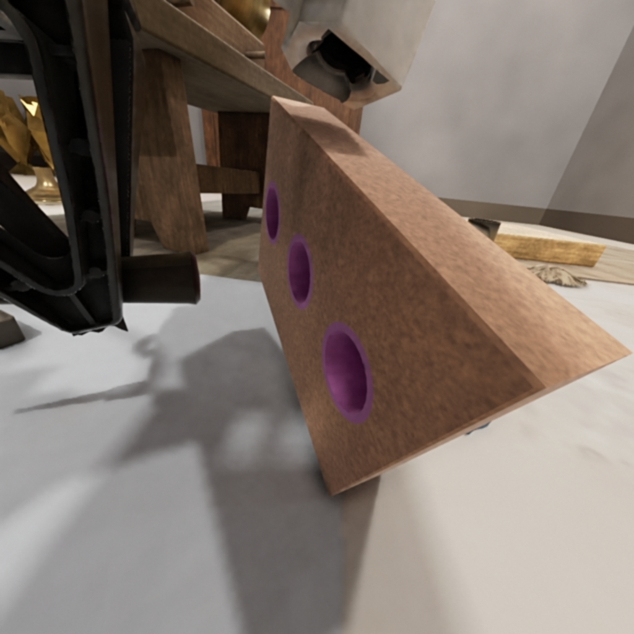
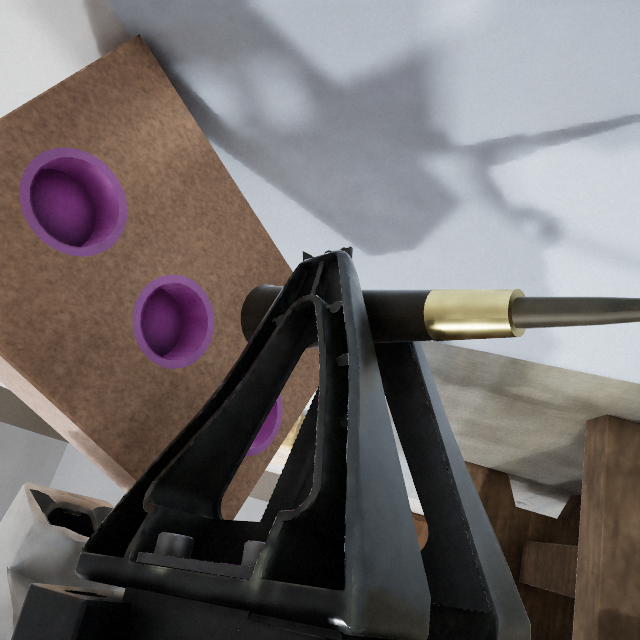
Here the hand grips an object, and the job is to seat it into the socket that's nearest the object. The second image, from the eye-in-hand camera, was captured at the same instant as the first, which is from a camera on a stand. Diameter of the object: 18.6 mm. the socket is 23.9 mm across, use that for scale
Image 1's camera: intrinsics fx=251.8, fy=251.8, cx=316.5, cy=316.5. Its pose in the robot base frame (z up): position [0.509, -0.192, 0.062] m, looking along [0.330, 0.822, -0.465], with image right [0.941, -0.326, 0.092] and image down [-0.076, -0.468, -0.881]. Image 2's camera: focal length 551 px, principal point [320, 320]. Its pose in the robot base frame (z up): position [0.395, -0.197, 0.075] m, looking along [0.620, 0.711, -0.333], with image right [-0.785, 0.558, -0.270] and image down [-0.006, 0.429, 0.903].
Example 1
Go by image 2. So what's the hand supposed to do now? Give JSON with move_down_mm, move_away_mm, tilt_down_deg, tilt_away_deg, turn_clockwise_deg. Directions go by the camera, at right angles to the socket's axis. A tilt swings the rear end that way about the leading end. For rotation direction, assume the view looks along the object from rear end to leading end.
{"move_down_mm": -0.4, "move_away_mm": -4.5, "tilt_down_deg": -1, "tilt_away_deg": 1, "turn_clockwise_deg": 0}
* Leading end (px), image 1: [200, 277]
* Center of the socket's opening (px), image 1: [298, 272]
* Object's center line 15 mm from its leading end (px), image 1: [149, 279]
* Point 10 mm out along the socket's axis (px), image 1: [273, 273]
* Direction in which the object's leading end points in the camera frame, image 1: [0.91, -0.10, 0.40]
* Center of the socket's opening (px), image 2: [175, 321]
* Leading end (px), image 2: [262, 319]
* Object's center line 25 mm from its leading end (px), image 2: [331, 317]
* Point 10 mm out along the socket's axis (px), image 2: [194, 320]
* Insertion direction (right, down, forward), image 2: [-0.74, 0.03, 0.67]
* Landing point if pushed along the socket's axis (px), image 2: [188, 322]
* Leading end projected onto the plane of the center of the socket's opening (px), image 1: [294, 273]

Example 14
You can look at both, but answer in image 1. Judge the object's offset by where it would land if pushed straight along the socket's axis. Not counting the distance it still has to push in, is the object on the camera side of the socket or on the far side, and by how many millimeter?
On the far side, 4.5 mm.

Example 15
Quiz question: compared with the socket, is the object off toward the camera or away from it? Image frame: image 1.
Away from it
